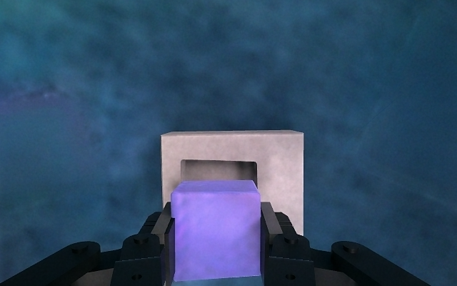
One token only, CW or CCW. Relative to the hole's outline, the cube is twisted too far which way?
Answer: CCW
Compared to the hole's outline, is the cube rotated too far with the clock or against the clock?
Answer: against
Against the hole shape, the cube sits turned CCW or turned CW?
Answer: CCW
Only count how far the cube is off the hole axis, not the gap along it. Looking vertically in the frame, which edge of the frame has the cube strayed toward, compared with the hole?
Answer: The bottom edge
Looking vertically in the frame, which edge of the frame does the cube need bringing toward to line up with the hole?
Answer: The top edge
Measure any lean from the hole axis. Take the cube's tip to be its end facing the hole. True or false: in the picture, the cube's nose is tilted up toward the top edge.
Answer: False
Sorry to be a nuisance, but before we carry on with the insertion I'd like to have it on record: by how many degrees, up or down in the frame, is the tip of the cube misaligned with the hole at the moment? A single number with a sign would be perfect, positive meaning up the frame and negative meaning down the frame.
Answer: -2°
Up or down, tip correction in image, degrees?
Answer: Up 2°
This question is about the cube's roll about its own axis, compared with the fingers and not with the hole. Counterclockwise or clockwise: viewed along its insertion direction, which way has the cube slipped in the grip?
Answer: It has slipped counterclockwise in the grip.
